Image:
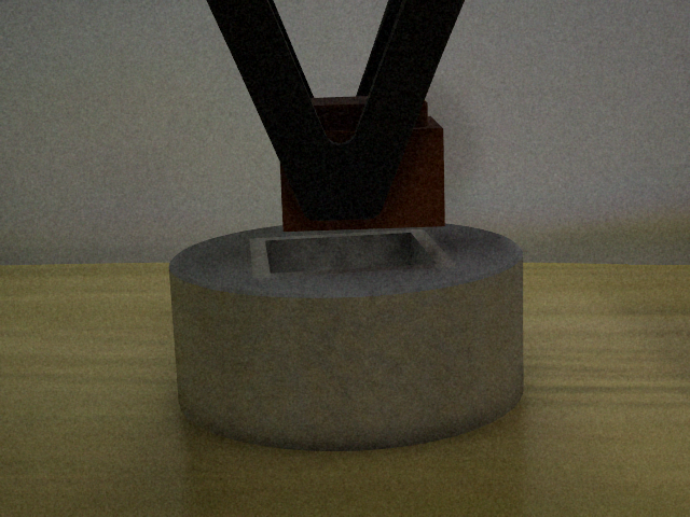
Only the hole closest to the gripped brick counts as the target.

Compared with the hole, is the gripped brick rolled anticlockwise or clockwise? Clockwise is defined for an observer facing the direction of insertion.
Clockwise
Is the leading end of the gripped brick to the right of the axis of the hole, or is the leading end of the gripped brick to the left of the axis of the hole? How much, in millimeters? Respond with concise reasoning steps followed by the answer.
Lower end at (362, 216), hole at (345, 251)
Gap along the axis ≈ 7.0 mm
Pushed straight in, it lands at (363, 248)
Its miss has a component of 18.3 px to the right
Scale that way ≈ 4.77 px/mm
Offset = 18.3 / 4.77 = 3.8 mm
Answer: 3.8 mm right
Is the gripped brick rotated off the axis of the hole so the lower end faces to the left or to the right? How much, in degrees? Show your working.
Lower end at (362, 216)
20 mm back along its center line: (359, 120)
If it were straight, that would be at (359, 120)
The difference has a component of 0.3 px to the right
At about 4.86 px/mm, that's 0.3 / 4.86 = 0.1 mm
Its rear end leans asin(0.1 / 20) = 0° that way
Answer: 0 deg
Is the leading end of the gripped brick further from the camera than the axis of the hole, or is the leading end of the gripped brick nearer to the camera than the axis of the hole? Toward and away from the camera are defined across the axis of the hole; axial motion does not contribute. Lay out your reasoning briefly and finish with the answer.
Lower end at (362, 216), hole at (345, 251)
Gap along the axis ≈ 7.0 mm
Pushed straight in, it lands at (363, 248)
Its miss has a component of 2.2 px further from the camera
Scale that way ≈ 0.98 px/mm
Offset = 2.2 / 0.98 = 2.2 mm
Answer: Further
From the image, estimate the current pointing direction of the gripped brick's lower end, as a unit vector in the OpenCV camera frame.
[0.03, 0.98, 0.20]
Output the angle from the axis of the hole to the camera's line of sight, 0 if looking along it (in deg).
78
